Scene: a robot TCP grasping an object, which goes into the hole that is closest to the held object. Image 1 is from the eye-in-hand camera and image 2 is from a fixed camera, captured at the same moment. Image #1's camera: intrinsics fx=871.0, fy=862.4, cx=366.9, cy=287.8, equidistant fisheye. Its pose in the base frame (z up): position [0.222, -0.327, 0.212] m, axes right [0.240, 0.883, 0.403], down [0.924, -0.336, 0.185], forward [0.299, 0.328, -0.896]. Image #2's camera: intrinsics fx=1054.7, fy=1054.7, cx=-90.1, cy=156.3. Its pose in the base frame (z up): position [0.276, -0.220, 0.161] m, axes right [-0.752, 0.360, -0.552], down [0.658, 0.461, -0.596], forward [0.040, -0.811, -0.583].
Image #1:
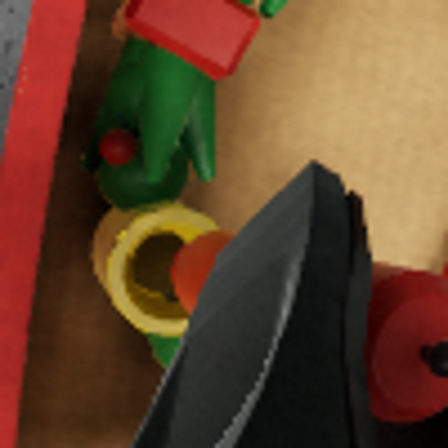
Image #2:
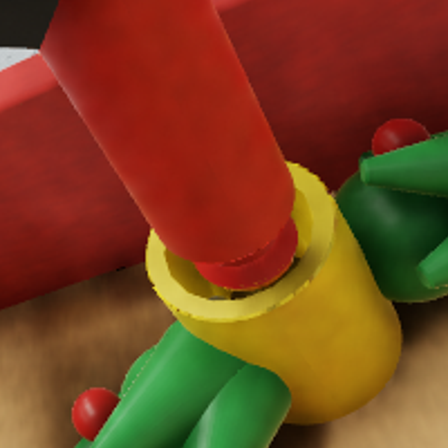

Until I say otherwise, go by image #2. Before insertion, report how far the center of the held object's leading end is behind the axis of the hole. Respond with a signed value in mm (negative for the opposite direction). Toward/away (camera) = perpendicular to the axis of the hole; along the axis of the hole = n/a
-5.0

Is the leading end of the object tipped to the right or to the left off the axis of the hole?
Left

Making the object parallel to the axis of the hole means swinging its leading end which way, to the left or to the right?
Right

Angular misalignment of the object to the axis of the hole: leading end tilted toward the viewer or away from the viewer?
Away
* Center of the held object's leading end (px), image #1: x=202, y=270
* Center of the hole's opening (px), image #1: x=172, y=272
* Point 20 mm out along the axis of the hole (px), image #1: x=196, y=293
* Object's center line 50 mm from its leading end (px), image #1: x=311, y=310
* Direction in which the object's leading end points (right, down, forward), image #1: [-0.45, -0.12, 0.88]
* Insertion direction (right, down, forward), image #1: [-0.40, -0.19, 0.90]
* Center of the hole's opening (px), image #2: x=236, y=235
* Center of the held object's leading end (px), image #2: x=248, y=250
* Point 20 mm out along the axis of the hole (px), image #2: x=169, y=136
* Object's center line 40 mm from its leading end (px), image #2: x=124, y=24
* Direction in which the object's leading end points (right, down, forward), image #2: [0.50, 0.59, 0.64]
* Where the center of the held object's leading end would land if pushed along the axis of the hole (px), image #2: x=255, y=261
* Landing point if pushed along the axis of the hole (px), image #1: x=199, y=268
